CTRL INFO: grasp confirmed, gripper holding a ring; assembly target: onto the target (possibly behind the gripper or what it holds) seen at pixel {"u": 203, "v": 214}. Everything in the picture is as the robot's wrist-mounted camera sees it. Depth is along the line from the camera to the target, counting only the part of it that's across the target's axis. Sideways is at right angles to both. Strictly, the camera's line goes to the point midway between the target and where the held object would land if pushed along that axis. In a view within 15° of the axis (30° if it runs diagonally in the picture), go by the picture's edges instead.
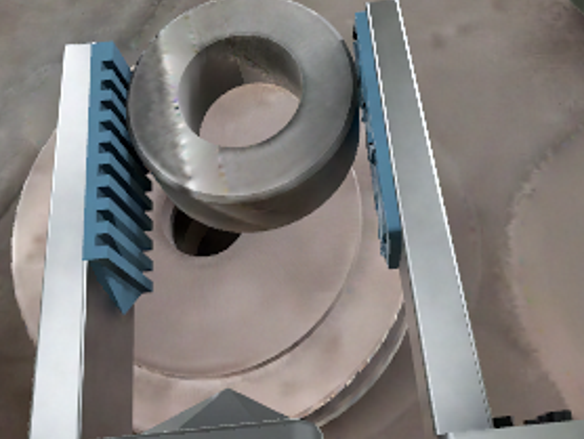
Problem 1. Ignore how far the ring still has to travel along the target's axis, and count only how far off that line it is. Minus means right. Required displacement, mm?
19.2 mm
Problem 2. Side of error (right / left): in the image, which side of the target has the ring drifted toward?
Right
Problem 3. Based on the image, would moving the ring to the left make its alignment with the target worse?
No
